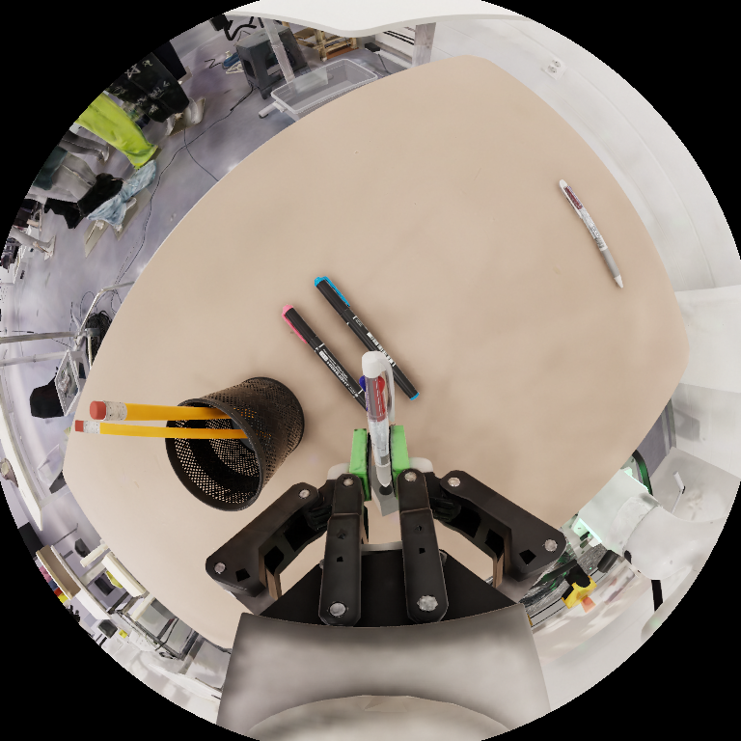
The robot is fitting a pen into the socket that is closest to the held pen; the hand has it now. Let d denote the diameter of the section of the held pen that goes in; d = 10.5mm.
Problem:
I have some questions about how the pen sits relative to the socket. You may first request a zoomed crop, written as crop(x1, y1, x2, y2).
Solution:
crop(340, 430, 440, 530)
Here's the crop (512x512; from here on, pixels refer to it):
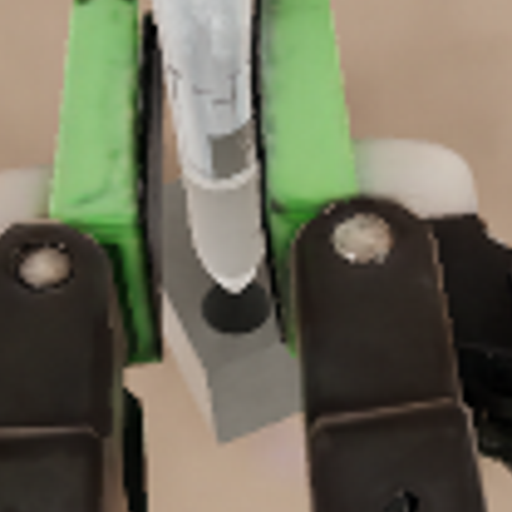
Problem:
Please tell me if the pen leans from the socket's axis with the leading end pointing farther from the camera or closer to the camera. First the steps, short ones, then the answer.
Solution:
If it were straight, the pen would be seen about 35° from end-on
It's seen about 20° from end-on
Its rear end leans 35 - 20 = 15° closer to the camera, so its leading end points farther from the camera
Answer: Farther
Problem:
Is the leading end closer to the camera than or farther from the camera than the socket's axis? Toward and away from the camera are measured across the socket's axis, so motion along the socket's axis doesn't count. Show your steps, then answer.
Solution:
Leading end at [235, 282], socket at [236, 306]
Gap along the axis ≈ 2.3 mm
Pushed straight in, it lands at [236, 290]
Its miss has a component of 15.7 px farther from the camera
Scale that way ≈ 4.97 px/mm
Offset = 15.7 / 4.97 = 3.2 mm
Answer: Farther
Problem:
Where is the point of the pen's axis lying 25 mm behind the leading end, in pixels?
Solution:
[228, 225]
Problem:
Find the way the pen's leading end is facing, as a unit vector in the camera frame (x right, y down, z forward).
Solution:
[0.09, 0.70, 0.71]
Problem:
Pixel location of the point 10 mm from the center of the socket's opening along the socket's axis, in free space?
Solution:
[231, 271]
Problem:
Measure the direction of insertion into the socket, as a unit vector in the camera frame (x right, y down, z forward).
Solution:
[0.12, 0.86, 0.50]
